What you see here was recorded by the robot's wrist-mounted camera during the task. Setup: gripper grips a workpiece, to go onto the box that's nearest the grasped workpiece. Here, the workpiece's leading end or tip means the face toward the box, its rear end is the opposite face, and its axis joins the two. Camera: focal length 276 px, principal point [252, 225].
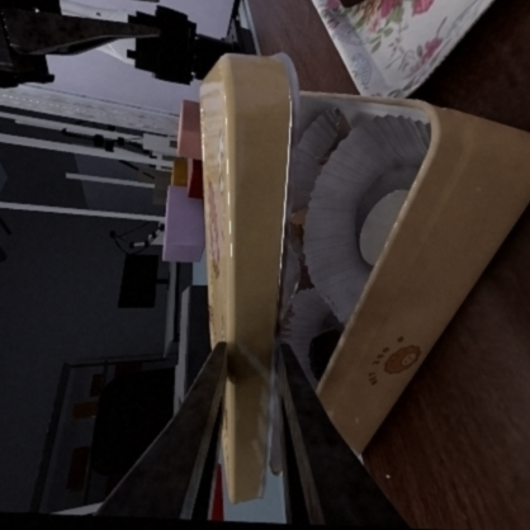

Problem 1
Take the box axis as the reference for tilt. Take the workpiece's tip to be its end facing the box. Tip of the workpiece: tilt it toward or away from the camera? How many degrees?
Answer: Away, 7.6°
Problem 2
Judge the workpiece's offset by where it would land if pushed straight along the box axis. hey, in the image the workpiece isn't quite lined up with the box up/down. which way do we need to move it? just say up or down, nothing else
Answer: up
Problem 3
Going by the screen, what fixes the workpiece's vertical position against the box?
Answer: Bring it higher
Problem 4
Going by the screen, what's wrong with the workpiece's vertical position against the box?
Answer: It's low
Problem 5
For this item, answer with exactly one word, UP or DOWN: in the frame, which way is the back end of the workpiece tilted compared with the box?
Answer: DOWN
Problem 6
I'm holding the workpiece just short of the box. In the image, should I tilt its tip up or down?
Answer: Down
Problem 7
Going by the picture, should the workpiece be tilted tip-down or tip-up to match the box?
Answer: tip-down
